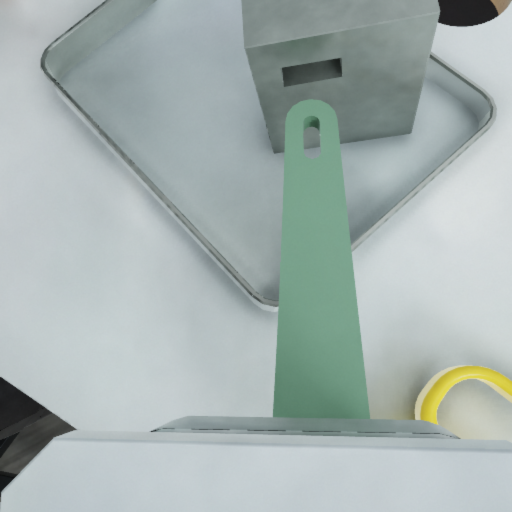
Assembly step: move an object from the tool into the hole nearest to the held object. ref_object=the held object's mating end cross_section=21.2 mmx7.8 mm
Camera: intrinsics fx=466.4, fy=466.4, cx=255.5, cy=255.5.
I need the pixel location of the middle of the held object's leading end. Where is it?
(310, 105)
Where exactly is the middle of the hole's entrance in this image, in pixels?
(311, 72)
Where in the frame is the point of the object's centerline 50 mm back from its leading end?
(314, 214)
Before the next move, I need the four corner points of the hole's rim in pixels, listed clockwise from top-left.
(280, 67), (342, 57), (342, 77), (283, 87)
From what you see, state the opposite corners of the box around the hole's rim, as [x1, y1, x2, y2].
[280, 57, 342, 87]
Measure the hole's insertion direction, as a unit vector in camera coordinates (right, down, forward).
[-0.06, -0.94, 0.33]
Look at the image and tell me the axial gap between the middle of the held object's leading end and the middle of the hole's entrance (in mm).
15 mm
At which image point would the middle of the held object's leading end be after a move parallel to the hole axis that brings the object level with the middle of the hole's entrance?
(307, 75)
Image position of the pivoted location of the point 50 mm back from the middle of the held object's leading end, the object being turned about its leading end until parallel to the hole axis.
(322, 213)
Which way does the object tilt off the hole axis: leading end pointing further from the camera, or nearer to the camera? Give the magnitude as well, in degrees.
further, 1 degree
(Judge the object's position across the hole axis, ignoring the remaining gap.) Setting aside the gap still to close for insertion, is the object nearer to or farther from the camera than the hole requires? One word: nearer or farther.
farther
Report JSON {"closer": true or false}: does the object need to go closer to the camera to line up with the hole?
{"closer": true}
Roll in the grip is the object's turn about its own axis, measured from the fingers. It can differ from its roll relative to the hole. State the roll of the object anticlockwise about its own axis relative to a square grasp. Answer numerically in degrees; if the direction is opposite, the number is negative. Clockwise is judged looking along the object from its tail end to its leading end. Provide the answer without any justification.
-3
